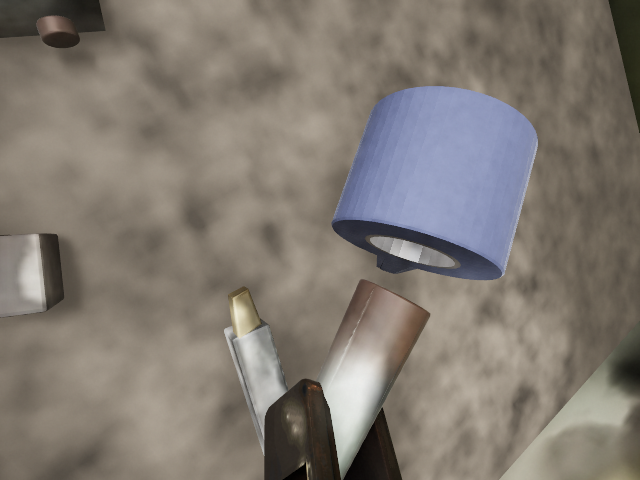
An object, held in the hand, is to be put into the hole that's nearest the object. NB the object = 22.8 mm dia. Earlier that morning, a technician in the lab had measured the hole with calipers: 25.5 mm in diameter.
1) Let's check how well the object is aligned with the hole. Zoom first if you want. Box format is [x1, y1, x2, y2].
[270, 150, 570, 450]
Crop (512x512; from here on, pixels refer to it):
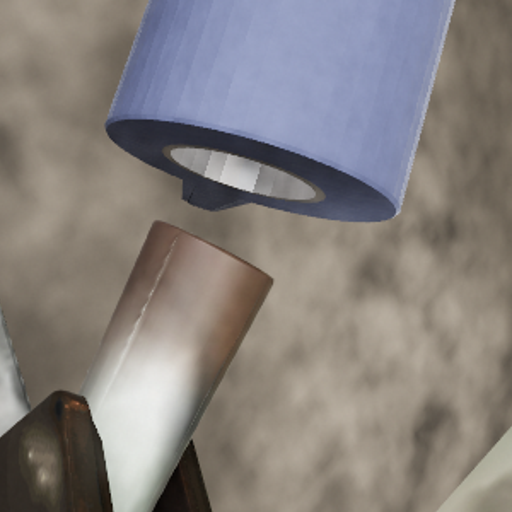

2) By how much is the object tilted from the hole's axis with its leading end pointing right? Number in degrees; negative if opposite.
9

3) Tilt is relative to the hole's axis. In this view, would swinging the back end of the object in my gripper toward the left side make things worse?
Yes

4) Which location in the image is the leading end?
(213, 248)

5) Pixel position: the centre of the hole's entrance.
(240, 174)

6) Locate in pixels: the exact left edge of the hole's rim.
(169, 153)

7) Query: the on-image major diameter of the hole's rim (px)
151

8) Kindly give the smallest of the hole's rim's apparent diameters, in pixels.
31

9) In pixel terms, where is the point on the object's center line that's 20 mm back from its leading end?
(161, 354)

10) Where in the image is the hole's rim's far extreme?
(236, 187)

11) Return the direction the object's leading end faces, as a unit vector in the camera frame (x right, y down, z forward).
[0.46, -0.88, 0.11]

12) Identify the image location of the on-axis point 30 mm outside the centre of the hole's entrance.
(188, 343)

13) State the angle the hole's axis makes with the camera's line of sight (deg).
78

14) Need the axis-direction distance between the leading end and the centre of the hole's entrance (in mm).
13.6

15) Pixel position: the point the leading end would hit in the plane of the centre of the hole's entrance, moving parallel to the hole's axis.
(236, 175)
